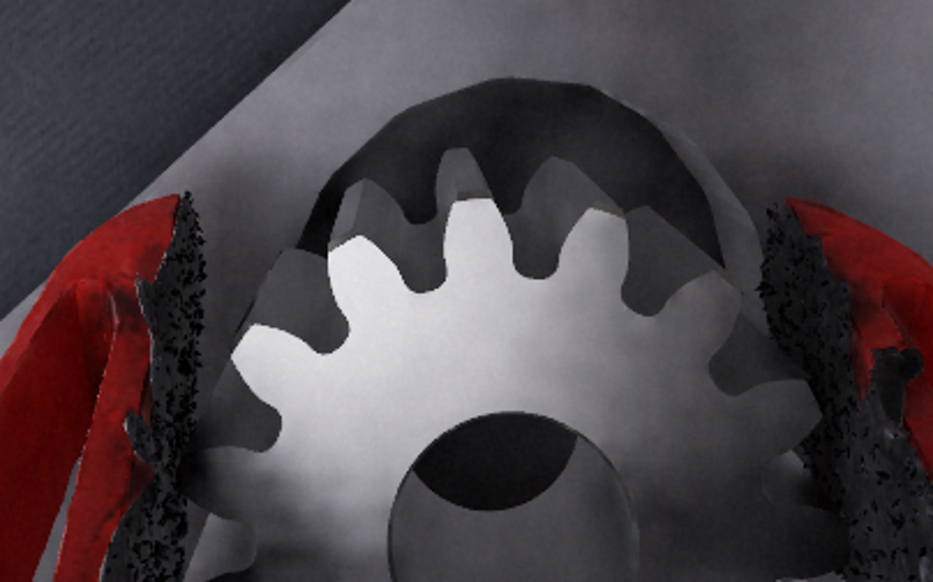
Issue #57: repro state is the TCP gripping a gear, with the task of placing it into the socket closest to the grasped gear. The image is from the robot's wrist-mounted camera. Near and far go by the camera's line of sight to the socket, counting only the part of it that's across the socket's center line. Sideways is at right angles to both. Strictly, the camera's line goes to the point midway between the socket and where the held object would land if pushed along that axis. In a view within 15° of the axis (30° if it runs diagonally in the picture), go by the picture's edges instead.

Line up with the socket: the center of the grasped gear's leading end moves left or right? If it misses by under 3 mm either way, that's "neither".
right
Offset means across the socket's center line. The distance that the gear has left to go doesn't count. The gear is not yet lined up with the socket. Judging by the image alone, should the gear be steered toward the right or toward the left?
Toward the right
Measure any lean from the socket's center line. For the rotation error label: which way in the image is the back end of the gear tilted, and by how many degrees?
Left, 2.0°
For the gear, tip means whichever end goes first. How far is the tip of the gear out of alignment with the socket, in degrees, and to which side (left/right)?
2.0 degrees, right
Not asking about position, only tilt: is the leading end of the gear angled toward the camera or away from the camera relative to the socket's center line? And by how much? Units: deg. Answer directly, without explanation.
away, 1.5°
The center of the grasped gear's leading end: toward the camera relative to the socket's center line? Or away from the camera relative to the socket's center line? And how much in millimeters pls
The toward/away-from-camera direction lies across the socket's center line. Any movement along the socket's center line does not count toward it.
away, 2 mm
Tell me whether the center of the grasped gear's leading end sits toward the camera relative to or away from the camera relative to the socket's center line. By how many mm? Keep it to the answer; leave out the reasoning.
away, 2 mm
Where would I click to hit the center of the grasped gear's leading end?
[487, 412]
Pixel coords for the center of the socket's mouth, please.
[529, 331]
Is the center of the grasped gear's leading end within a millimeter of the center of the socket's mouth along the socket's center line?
no
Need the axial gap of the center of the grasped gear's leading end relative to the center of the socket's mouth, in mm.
10 mm
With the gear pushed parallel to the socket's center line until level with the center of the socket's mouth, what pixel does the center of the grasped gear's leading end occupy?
[475, 375]
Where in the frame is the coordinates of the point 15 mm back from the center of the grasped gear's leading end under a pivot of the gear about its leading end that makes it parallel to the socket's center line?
[509, 481]
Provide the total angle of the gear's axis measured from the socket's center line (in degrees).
2.5°
